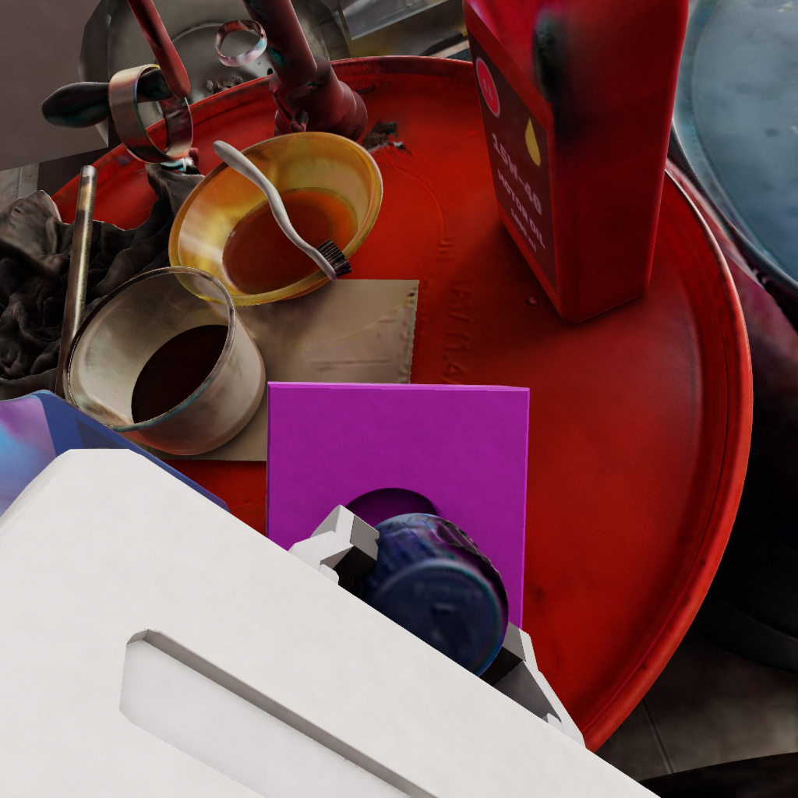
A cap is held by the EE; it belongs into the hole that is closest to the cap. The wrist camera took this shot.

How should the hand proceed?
It's lined up and straight, so push it straight in.
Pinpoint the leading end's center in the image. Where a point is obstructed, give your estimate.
(412, 588)
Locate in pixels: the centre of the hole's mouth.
(389, 555)
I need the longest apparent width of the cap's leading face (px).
154
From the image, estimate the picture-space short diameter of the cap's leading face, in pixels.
141
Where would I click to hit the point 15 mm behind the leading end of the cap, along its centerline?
(424, 606)
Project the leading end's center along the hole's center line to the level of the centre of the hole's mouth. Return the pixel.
(390, 554)
